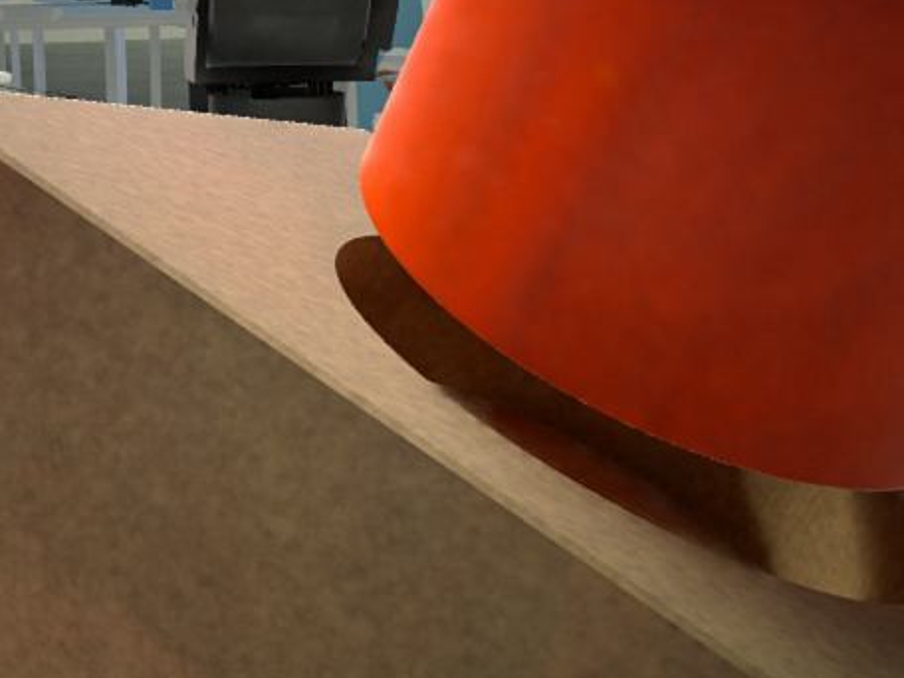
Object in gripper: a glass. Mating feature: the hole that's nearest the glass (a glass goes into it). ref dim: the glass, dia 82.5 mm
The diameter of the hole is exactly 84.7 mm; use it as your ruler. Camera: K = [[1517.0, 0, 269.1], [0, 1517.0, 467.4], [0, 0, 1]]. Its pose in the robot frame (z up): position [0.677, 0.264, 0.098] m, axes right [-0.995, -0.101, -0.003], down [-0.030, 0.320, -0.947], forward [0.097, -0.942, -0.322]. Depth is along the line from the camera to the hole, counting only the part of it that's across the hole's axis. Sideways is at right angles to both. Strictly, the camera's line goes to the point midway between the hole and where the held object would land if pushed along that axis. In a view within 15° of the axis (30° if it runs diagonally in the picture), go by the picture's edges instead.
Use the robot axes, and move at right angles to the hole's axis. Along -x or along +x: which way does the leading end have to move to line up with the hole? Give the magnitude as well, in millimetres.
-x, 2.9 mm
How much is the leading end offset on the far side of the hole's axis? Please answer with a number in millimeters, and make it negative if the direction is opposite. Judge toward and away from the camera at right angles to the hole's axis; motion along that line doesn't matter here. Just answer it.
4.0
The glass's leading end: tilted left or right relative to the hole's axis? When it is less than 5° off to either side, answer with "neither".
neither
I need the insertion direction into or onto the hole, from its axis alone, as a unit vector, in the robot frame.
[0.42, -0.06, -0.91]
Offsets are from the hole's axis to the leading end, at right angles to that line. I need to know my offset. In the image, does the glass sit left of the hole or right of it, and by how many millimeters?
Left of it, 4.4 mm
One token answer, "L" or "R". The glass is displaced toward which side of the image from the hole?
L
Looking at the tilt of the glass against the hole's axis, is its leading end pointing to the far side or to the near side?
Far side
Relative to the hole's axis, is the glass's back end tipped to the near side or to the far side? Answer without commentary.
Near side
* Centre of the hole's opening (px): (638, 398)
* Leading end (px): (664, 284)
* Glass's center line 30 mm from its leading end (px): (784, 64)
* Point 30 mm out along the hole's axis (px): (765, 185)
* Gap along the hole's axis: 13.4 mm
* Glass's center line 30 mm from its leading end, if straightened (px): (793, 62)
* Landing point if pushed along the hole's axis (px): (612, 374)
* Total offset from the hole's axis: 6.0 mm
